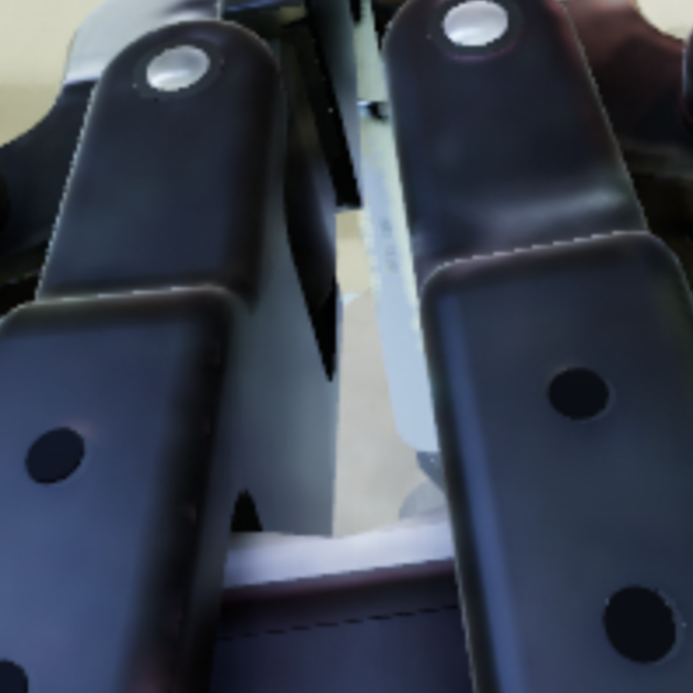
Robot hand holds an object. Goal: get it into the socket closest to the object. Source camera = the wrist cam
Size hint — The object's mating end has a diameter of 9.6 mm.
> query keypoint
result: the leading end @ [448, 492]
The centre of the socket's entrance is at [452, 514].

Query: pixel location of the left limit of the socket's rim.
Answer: [397, 524]
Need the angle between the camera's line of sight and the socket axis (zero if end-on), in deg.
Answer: 47 deg
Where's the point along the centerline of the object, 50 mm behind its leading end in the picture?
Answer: [395, 167]
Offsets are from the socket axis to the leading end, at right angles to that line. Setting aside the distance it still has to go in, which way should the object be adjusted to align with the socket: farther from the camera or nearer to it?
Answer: Farther
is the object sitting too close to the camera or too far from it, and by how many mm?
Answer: too close to the camera, 1.0 mm
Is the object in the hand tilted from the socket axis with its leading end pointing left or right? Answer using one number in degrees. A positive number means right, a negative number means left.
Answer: 0
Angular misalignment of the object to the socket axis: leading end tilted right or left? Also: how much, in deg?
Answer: 0 deg
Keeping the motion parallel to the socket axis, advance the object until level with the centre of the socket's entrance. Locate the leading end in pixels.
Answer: [452, 520]
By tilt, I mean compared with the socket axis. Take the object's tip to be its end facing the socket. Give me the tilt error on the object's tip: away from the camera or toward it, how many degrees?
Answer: Away from the camera, 10°
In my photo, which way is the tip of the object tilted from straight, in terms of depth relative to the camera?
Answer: Away from the camera
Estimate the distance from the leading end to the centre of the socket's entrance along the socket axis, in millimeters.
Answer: 4.2 mm
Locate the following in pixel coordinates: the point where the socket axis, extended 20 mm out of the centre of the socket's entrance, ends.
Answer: [429, 378]
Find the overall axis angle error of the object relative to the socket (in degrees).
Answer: 10 deg
